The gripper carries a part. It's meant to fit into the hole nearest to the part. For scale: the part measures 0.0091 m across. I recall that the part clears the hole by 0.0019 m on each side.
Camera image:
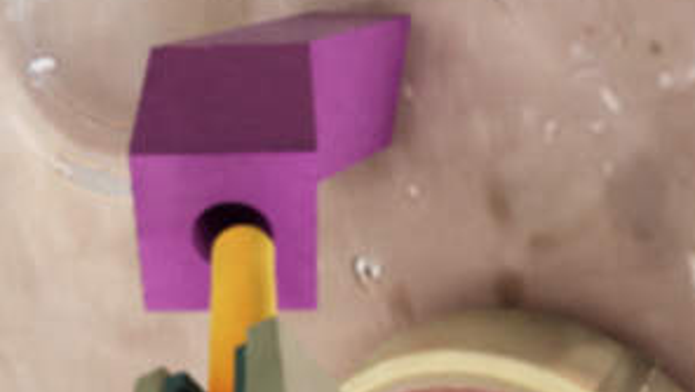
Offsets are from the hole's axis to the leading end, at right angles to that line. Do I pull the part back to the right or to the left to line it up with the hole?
left
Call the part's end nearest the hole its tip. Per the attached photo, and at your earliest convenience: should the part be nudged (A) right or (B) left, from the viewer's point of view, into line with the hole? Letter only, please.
B
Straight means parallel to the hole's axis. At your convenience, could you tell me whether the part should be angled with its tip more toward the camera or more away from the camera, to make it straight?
Away
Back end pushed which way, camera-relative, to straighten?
Toward the camera.
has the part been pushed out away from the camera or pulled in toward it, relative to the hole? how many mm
pulled in toward the camera, 3.0 mm
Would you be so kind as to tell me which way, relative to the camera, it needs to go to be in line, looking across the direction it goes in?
Away from the camera
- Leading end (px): [243, 239]
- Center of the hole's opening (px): [232, 236]
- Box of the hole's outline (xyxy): [191, 202, 273, 269]
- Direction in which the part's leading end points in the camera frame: [0.04, -0.57, 0.82]
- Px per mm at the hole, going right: 6.4
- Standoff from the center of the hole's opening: 4.9 mm
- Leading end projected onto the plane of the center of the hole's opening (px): [243, 221]
